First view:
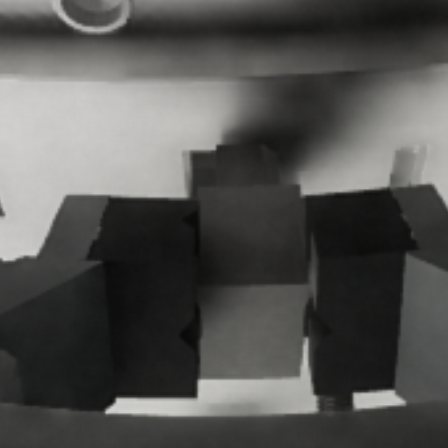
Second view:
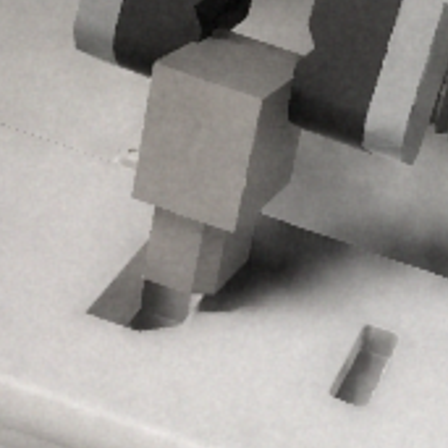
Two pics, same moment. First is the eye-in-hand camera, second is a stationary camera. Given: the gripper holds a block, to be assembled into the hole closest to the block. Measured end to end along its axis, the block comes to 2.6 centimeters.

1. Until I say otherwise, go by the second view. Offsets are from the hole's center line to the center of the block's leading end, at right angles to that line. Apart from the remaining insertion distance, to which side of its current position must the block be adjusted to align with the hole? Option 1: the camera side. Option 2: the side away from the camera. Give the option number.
1
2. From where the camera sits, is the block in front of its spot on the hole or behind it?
behind
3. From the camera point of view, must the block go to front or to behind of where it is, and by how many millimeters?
To front, 3 mm
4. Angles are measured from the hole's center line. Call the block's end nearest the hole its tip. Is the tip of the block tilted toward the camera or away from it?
toward
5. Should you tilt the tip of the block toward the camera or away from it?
away
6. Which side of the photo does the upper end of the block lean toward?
The right.
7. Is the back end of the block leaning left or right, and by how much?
Right, 2°
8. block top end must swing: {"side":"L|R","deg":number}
{"side":"L","deg":2}
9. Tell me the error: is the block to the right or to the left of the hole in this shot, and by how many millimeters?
To the right, 5 millimeters
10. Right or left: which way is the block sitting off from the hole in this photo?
right
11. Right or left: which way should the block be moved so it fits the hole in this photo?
left
